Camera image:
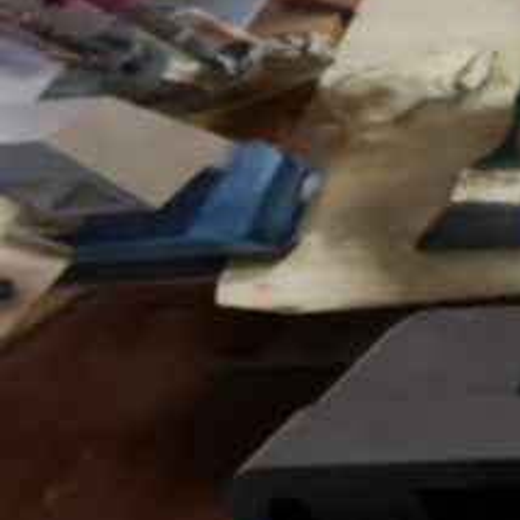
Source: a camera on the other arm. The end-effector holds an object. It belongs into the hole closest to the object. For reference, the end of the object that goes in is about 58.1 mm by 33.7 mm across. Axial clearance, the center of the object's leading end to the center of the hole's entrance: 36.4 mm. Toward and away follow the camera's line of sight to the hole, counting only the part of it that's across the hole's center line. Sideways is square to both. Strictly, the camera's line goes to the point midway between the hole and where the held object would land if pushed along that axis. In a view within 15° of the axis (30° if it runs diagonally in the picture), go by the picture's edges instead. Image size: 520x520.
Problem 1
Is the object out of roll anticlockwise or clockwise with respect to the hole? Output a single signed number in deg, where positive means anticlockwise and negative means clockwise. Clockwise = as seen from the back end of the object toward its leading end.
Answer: 6

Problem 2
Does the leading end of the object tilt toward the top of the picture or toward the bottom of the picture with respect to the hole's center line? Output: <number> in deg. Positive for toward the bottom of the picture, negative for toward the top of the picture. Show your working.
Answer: Leading end at x=23, y=235
10 mm back along its center line: x=8, y=249
If it were straight, that would be at x=5, y=248
The difference has a component of 2.7 px toward the bottom of the picture
At about 2.33 px/mm, that's 2.7 / 2.33 = 1.2 mm
Its back end leans asin(1.2 / 10) = 7° that way, so its leading end points toward the top of the picture
=> -7

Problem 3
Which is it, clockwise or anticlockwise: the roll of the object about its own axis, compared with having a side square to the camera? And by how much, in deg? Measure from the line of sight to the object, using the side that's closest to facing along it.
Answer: 23° clockwise

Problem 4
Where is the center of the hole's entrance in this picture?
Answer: x=62, y=193

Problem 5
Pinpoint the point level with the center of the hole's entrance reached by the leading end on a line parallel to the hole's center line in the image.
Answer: x=79, y=191
